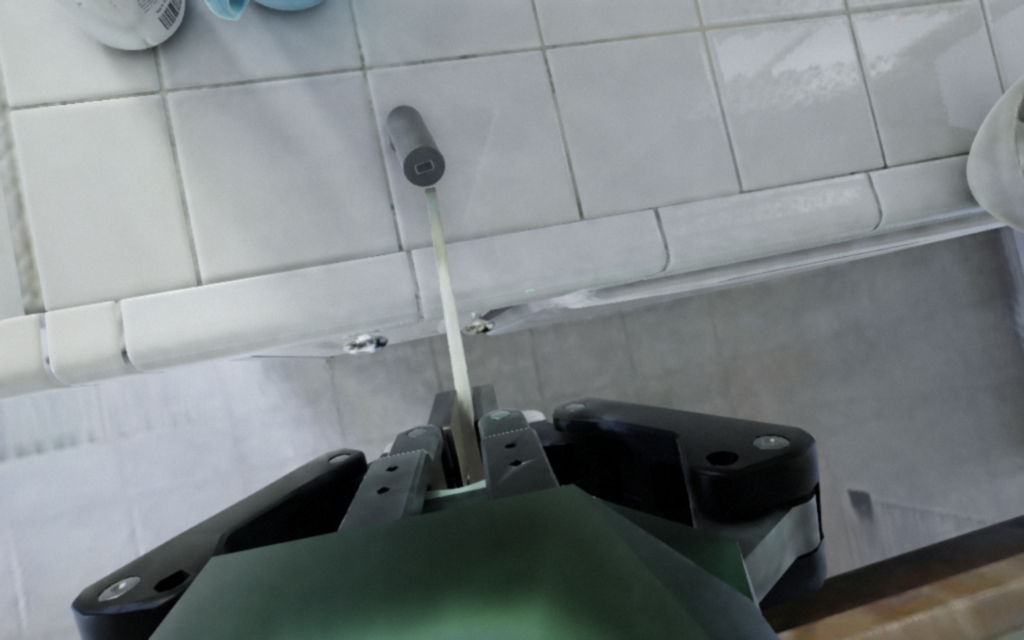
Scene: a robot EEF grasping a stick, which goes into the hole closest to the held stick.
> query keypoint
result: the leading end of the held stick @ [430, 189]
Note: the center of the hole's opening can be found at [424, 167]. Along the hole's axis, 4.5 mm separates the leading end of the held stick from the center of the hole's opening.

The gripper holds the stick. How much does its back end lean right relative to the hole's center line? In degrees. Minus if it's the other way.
-8.2
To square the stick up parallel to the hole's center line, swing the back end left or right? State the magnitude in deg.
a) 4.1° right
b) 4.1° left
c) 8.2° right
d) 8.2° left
c
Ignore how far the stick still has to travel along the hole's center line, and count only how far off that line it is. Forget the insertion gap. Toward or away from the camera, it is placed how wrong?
Too far away from the camera
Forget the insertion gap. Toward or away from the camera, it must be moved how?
Toward the camera
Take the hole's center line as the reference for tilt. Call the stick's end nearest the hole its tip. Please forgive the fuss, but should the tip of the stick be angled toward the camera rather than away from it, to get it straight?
No
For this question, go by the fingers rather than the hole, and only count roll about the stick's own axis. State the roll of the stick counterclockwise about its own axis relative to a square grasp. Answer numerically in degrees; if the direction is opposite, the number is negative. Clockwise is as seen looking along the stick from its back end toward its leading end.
-2.6
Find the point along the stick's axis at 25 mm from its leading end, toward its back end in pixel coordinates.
[435, 220]
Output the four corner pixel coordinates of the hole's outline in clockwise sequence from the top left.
[415, 165], [431, 160], [433, 168], [418, 173]
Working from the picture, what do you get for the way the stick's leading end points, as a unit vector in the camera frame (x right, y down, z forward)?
[-0.19, -0.72, 0.66]
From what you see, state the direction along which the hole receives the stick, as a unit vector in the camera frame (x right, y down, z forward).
[-0.30, -0.60, 0.74]
